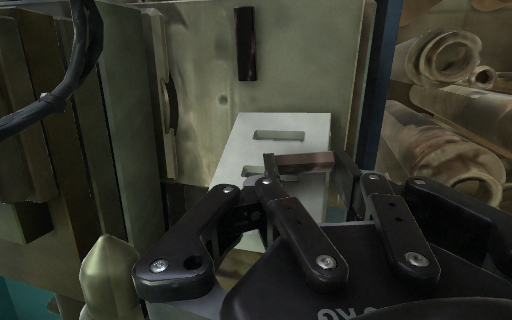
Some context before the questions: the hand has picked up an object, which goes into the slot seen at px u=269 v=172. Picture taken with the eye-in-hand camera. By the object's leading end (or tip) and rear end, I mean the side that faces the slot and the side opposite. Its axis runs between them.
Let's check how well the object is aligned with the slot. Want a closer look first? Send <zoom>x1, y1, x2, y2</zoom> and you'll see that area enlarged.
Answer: <zoom>160, 60, 400, 300</zoom>
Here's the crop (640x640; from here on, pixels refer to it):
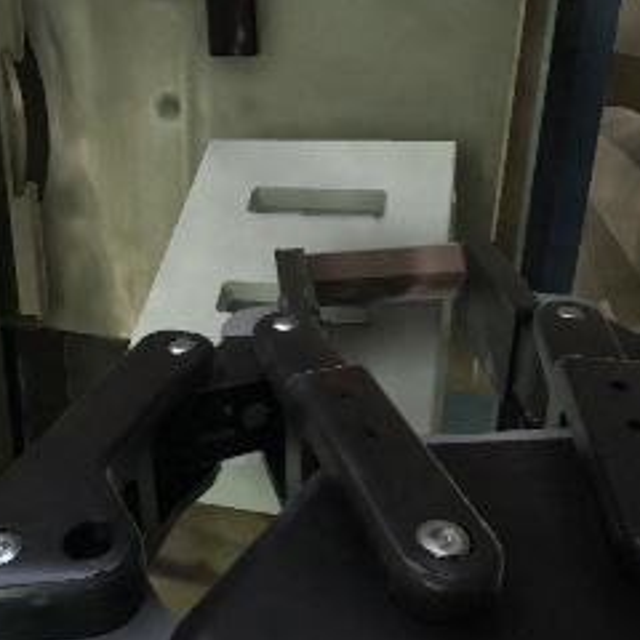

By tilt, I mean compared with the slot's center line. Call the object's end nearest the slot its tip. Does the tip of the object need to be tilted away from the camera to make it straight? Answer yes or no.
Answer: no

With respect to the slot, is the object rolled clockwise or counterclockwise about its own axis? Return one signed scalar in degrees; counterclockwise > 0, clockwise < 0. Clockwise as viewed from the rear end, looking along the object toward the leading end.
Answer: 14.9

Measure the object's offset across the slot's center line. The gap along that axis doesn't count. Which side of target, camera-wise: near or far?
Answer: Near.

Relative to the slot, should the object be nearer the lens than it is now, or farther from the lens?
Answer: Farther

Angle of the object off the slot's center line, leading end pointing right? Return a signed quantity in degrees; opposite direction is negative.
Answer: -7.4

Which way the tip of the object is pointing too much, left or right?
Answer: It points too much to the left.
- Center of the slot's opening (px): [292, 301]
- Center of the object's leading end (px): [378, 287]
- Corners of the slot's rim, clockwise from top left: [223, 280], [372, 289], [367, 324], [213, 312]
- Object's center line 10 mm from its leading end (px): [384, 270]
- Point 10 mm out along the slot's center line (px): [286, 276]
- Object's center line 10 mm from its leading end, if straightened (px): [376, 261]
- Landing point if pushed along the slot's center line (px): [379, 299]
